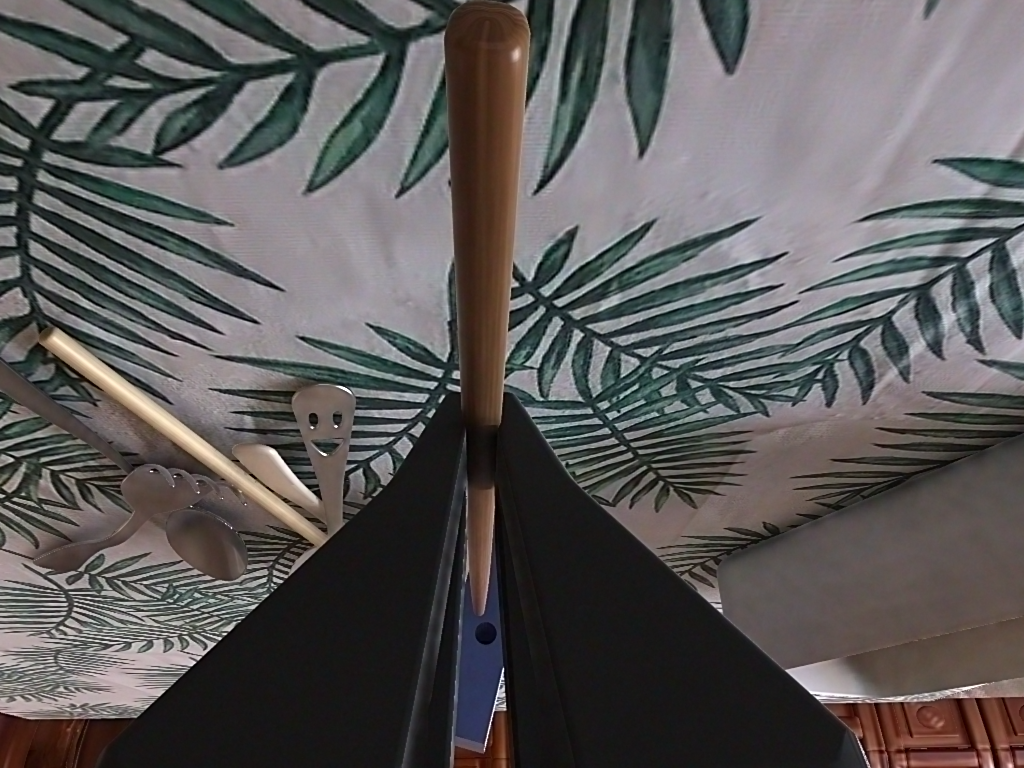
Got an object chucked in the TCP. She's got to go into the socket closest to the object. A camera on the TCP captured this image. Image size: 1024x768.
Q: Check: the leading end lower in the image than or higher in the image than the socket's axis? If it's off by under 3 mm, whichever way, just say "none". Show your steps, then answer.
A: Leading end at (478, 611), socket at (485, 633)
Gap along the axis ≈ 4.9 mm
Pushed straight in, it lands at (478, 614)
Its miss has a component of 18.5 px toward the top of the picture
Scale that way ≈ 3.02 px/mm
Offset = 18.5 / 3.02 = 6.1 mm
So: Higher

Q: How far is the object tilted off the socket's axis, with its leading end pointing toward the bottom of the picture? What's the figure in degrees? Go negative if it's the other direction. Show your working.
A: Leading end at (478, 611)
50 mm back along its center line: (479, 579)
If it were straight, that would be at (480, 565)
The difference has a component of 14.5 px toward the bottom of the picture
At about 3.59 px/mm, that's 14.5 / 3.59 = 4.0 mm
Its rear end leans asin(4.0 / 50) = 5° that way, so its leading end points toward the top of the picture
So: -5

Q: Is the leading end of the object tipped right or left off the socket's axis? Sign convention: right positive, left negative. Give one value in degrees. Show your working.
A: Leading end at (478, 611)
50 mm back along its center line: (479, 579)
If it were straight, that would be at (480, 565)
The difference has a component of 0.8 px left
At about 3.63 px/mm, that's 0.8 / 3.63 = 0.2 mm
Its rear end leans asin(0.2 / 50) = 0° that way
So: 0

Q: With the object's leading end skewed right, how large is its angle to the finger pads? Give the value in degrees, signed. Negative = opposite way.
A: 0
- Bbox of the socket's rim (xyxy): [474, 622, 496, 644]
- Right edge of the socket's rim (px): (496, 633)
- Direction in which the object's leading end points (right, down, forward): [-0.04, 0.46, 0.89]
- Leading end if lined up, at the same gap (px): (486, 629)
